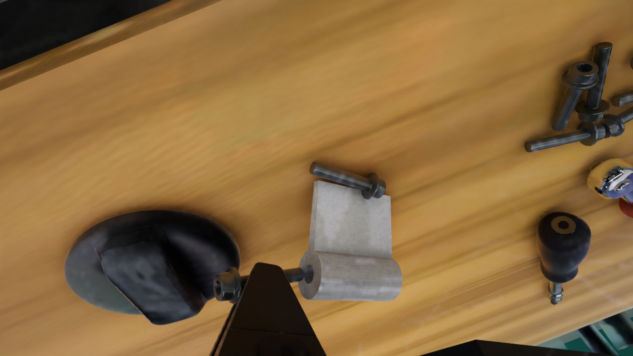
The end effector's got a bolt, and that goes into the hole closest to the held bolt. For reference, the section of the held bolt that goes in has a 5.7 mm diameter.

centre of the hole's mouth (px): (308, 274)
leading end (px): (300, 274)
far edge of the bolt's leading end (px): (296, 273)
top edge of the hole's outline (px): (309, 264)
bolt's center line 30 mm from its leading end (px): (234, 284)
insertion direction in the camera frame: [0.85, 0.19, 0.48]
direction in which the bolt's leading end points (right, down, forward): [0.78, 0.04, 0.62]
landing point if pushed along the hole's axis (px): (304, 274)
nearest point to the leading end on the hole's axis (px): (304, 273)
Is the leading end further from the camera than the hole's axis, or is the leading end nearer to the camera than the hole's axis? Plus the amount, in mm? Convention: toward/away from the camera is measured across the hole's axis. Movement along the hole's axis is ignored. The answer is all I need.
further, 3.9 mm
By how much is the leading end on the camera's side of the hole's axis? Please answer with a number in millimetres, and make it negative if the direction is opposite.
-3.9
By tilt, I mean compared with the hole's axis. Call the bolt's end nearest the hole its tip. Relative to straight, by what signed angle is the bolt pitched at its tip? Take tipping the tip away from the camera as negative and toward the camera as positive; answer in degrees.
-7°
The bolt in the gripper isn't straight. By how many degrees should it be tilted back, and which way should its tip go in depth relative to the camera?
7°, tip toward the camera
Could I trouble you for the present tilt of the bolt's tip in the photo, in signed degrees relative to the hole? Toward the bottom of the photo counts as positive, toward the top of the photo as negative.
-10°
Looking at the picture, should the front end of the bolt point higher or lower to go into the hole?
lower
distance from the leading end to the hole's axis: 3.9 mm
